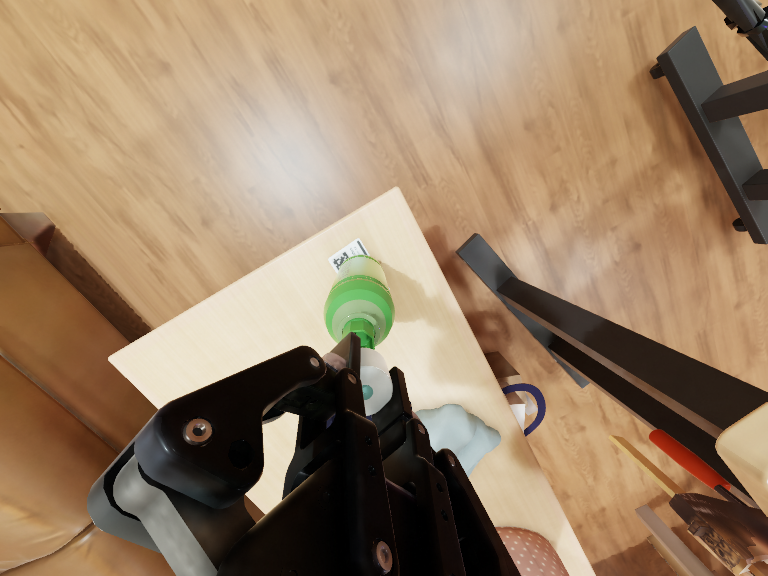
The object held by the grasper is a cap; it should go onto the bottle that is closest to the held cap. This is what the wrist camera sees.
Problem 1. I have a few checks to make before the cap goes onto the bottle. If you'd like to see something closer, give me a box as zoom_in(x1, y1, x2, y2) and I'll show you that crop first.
zoom_in(290, 310, 400, 420)
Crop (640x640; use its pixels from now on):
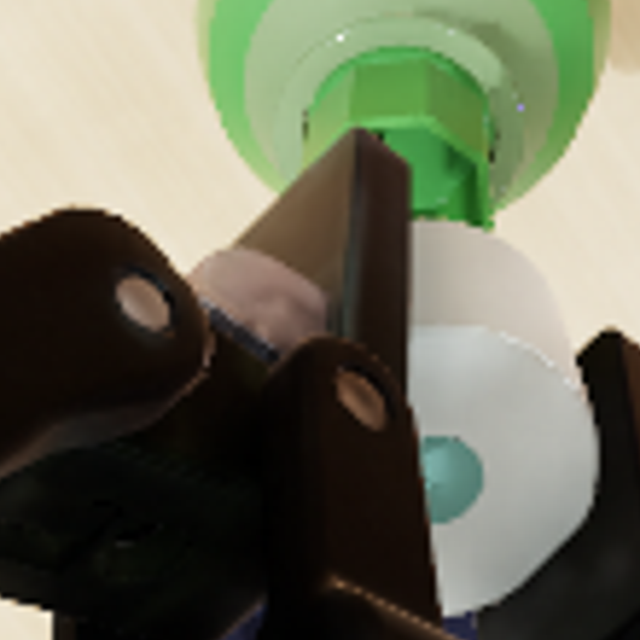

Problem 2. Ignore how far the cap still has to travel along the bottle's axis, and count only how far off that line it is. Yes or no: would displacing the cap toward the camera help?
No

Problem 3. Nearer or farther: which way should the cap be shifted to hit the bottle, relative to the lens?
Farther

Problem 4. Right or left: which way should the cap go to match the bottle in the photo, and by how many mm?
Left, 2.6 mm

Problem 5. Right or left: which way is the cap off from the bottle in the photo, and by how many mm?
Right, 2.6 mm

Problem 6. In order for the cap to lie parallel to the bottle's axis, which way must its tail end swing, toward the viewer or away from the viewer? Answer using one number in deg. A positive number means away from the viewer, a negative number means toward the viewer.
1

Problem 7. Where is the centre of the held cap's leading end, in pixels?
x=416, y=350

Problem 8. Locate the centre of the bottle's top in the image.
x=397, y=203

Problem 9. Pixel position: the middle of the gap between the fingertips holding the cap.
x=443, y=306

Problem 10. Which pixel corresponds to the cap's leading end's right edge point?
x=564, y=345

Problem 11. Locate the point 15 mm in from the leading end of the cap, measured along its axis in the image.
x=428, y=441

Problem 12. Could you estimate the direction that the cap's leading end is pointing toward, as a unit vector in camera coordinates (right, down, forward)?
[-0.15, -0.26, 0.95]

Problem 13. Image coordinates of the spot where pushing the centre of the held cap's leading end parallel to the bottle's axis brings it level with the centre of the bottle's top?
x=419, y=184

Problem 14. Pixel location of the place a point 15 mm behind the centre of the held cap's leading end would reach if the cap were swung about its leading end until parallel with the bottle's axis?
x=415, y=444
